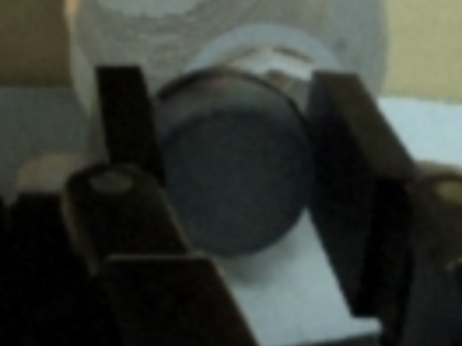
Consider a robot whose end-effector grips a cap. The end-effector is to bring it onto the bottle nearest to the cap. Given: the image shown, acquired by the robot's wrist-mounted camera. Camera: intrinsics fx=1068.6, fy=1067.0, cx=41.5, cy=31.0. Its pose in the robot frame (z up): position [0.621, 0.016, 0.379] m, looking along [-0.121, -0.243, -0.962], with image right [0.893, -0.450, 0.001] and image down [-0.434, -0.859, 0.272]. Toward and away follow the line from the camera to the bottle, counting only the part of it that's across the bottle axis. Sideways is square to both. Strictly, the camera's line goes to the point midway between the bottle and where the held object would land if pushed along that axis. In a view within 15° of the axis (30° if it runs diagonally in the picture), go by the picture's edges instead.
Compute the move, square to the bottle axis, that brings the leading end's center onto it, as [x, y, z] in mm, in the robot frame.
[9.7, -2.1, 0.0]

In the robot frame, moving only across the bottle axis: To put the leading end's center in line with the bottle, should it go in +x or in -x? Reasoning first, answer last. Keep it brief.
Move right ≈ 9.6 mm, along [1.00, 0.01, 0.00]
Move away from the camera ≈ 2.2 mm, along [0.01, -1.00, 0.00]
x: 9.6 × 1.0 + 2.2 × 0.01 = 9.6 mm
Answer: +x

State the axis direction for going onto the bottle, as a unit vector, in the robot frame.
[0.00, 0.00, -1.00]

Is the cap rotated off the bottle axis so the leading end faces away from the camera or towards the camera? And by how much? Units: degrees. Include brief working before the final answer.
Leading end at (218, 155)
10 mm back along its center line: (229, 179)
If it were straight, that would be at (228, 180)
The difference has a component of 0.7 px towards the camera
At about 6.06 px/mm, that's 0.7 / 6.06 = 0.1 mm
Its tail end leans asin(0.1 / 10) = 1° that way, so its leading end points away from the camera
Answer: away, 1 deg
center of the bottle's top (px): (273, 132)
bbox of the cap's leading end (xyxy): [127, 66, 309, 240]
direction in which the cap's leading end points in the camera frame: [-0.01, -0.26, 0.97]
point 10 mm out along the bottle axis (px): (287, 155)
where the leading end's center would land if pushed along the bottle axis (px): (214, 146)
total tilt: 1 deg
